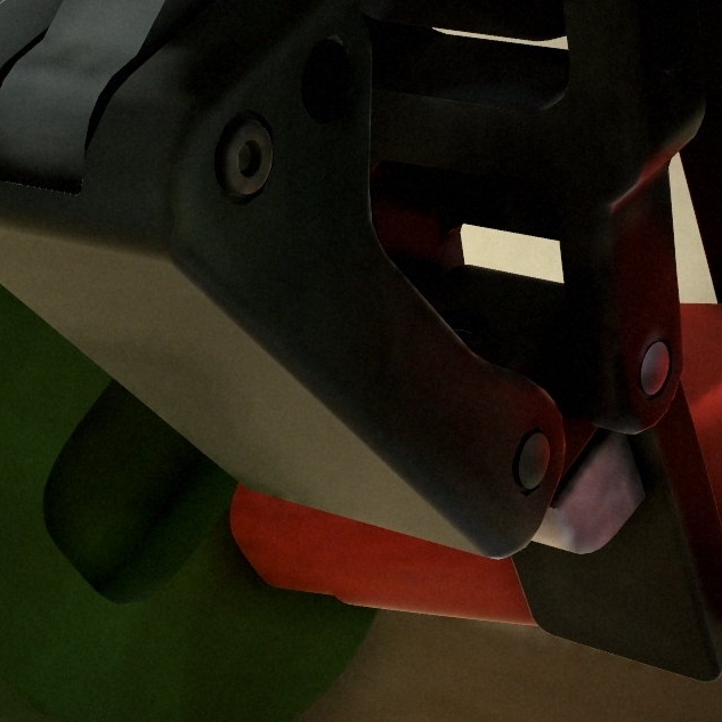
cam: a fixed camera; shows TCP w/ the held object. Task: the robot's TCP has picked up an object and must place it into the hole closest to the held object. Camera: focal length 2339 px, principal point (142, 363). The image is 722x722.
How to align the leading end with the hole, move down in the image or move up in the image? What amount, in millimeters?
4.6 mm up
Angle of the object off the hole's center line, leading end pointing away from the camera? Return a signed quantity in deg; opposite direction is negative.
-1
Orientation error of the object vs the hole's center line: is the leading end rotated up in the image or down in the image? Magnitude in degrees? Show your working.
Leading end at (334, 445)
50 mm back along its center line: (649, 464)
If it were straight, that would be at (636, 394)
The difference has a component of 71.5 px down in the image
At about 9.16 px/mm, that's 71.5 / 9.16 = 7.8 mm
Its back end leans asin(7.8 / 50) = 9° that way, so its leading end points up in the image
Answer: 9° up
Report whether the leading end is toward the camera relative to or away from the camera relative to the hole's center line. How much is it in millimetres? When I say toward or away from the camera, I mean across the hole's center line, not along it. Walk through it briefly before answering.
Leading end at (334, 445), hole at (176, 436)
Gap along the axis ≈ 5.1 mm
Pushed straight in, it lands at (307, 450)
Its miss has a component of 126.9 px away from the camera
Scale that way ≈ 6.14 px/mm
Offset = 126.9 / 6.14 = 20.7 mm
Answer: 20.7 mm away
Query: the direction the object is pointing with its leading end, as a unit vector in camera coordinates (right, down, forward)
[-0.63, -0.01, 0.78]
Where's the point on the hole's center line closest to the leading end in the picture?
(201, 431)
